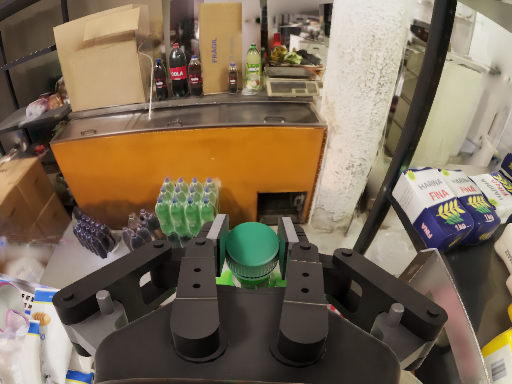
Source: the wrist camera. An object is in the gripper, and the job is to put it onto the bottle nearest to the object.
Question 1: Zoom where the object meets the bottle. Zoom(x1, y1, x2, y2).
zoom(190, 220, 290, 320)
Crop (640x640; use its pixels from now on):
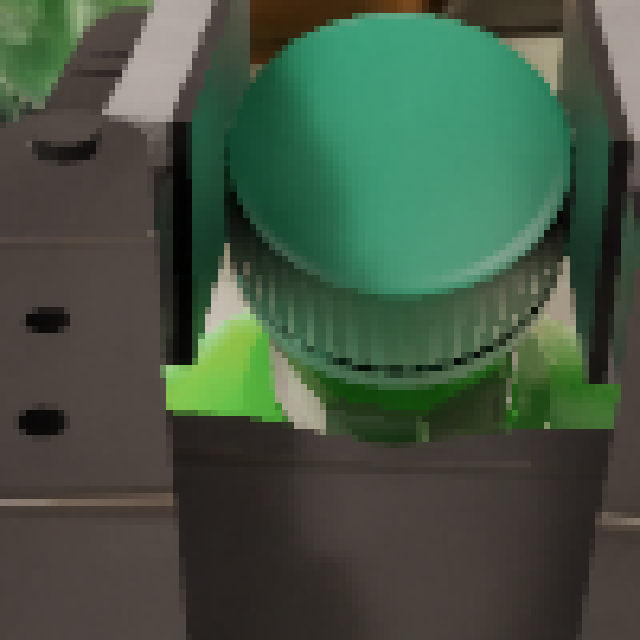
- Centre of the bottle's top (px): (398, 314)
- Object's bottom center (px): (396, 238)
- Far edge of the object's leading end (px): (398, 103)
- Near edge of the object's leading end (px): (394, 388)
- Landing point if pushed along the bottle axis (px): (395, 311)
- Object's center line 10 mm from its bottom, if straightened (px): (397, 174)
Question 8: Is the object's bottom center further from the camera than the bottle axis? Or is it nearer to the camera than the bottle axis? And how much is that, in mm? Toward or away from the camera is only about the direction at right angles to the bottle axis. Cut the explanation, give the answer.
0.4 mm further
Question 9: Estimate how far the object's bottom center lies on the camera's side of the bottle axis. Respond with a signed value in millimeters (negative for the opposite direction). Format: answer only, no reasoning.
-0.4
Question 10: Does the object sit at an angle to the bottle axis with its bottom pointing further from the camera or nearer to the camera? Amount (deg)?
4° further
